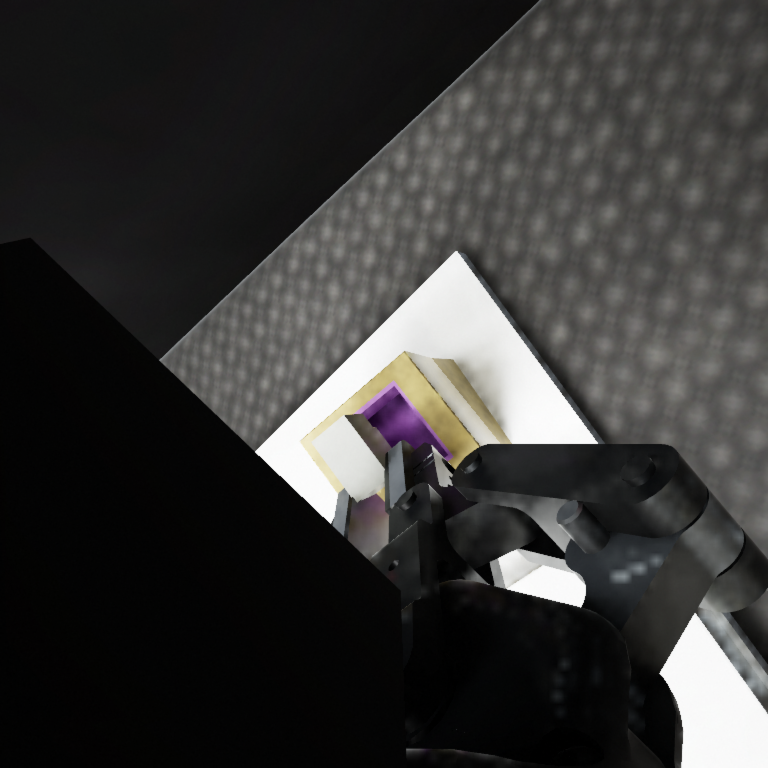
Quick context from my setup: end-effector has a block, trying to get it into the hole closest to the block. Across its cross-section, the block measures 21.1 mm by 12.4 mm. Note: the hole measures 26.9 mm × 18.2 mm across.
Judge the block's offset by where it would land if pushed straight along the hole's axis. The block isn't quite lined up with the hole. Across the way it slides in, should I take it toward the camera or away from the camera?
toward
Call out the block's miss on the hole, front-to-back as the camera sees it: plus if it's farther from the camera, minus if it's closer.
+7.0 mm
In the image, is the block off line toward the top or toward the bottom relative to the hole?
Toward the bottom
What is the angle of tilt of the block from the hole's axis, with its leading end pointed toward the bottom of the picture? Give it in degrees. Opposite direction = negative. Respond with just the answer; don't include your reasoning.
-1
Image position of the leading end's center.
(378, 451)
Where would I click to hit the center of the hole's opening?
(398, 438)
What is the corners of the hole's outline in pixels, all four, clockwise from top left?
(350, 422), (394, 385), (448, 454), (402, 491)
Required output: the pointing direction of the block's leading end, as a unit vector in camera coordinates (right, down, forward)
[0.29, 0.01, 0.96]
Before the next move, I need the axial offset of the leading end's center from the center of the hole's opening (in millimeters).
0.7
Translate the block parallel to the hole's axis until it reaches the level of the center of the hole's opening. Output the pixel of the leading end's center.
(378, 451)
